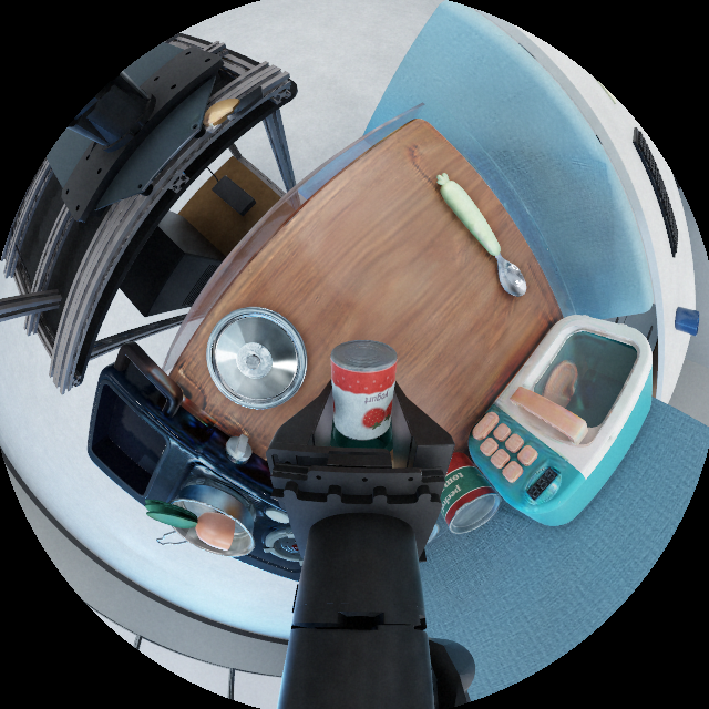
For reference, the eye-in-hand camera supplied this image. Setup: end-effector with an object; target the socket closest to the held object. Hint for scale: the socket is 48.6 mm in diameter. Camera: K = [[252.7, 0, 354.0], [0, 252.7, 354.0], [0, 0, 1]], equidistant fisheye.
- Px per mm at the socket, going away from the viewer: 0.9
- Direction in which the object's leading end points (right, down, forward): [-0.01, 0.89, 0.45]
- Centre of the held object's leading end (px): x=362, y=420
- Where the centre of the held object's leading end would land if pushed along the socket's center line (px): x=362, y=428
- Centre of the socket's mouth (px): x=362, y=431
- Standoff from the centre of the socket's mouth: 0.92 cm
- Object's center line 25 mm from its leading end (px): x=362, y=396
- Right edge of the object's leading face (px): x=389, y=421
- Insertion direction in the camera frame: [0.01, 0.86, 0.50]

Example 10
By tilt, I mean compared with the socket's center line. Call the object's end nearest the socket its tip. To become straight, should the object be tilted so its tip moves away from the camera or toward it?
It should be tilted so its tip moves away from the camera.

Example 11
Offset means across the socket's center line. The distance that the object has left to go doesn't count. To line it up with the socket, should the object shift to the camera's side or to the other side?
the camera's side

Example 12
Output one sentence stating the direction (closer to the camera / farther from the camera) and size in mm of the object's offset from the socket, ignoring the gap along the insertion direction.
The object is 3.0 mm farther from the camera.
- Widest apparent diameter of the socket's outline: 59 px
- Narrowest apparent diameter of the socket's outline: 43 px
